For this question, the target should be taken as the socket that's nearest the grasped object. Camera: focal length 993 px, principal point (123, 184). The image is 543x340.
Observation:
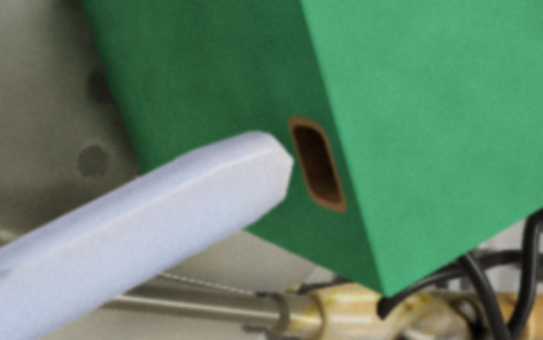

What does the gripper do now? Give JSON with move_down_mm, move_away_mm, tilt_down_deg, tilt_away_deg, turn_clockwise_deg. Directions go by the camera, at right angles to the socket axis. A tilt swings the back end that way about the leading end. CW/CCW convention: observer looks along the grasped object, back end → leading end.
{"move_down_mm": 4.4, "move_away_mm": 8.4, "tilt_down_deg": -1, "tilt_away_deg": 0, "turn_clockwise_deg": 1}
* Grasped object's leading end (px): (283, 151)
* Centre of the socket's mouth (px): (316, 164)
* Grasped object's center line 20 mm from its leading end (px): (177, 208)
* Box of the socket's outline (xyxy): [293, 124, 340, 203]
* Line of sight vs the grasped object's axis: 65°
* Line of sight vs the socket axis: 63°
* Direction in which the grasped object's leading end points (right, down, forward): [0.85, -0.44, 0.28]
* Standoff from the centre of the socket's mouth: 8.4 mm
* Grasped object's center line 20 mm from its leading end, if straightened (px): (176, 206)
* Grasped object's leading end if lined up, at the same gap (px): (276, 185)
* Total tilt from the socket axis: 1°
